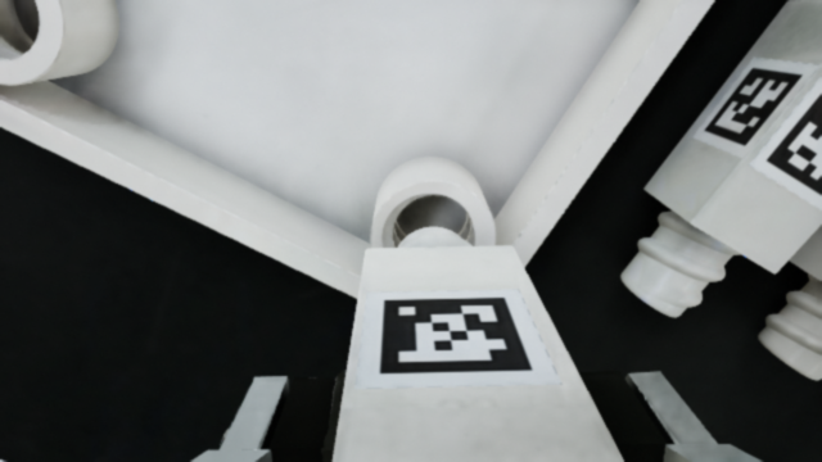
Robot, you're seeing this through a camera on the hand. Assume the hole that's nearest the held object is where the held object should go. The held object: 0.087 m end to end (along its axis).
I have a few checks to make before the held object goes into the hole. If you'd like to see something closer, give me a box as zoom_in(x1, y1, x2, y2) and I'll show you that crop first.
zoom_in(220, 92, 590, 462)
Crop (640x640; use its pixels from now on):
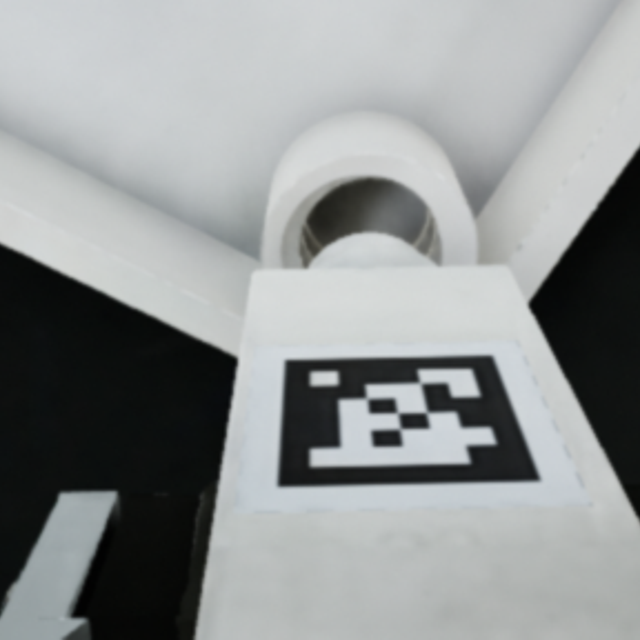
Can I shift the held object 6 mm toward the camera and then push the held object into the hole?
Yes. It's already straight, so go ahead.
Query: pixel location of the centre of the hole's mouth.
[364, 251]
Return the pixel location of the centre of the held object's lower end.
[367, 292]
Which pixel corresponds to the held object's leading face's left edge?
[300, 299]
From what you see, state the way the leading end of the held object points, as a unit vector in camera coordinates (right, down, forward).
[-0.02, -0.36, 0.93]
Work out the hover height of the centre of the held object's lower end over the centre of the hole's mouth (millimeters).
2 mm
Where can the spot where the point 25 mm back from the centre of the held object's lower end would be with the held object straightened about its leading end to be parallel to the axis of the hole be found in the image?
[376, 379]
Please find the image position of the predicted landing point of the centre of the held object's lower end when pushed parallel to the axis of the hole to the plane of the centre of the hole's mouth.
[367, 287]
